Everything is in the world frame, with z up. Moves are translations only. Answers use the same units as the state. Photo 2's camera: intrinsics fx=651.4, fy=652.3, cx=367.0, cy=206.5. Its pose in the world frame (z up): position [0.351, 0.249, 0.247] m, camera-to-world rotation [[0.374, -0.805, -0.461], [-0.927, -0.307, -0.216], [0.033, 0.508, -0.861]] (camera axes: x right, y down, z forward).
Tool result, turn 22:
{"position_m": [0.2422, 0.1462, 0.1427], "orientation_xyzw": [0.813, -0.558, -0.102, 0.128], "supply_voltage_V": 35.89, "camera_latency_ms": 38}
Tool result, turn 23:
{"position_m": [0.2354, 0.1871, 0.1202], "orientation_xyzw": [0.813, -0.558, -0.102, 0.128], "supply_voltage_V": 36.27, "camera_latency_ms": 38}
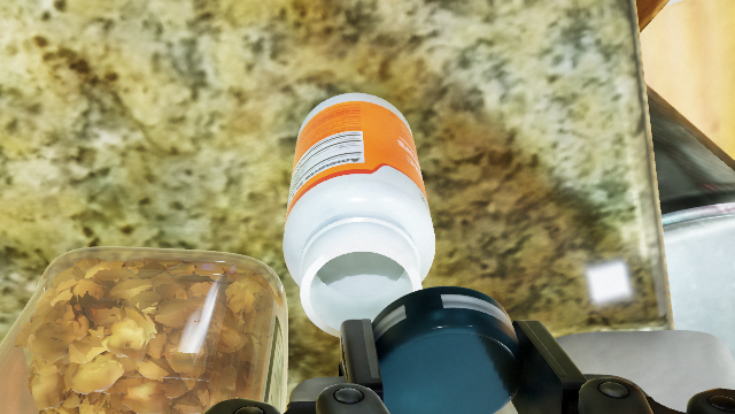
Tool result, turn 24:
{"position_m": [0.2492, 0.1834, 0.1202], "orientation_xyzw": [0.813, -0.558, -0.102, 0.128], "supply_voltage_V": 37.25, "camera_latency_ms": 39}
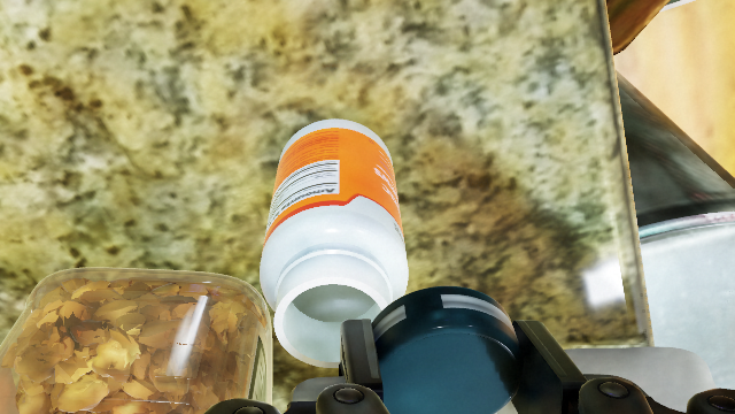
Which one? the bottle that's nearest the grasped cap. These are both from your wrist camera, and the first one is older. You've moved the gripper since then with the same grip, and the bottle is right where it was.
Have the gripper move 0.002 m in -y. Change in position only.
[0.0000, -0.0020, 0.0000]
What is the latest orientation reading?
[0.813, -0.558, -0.102, 0.128]
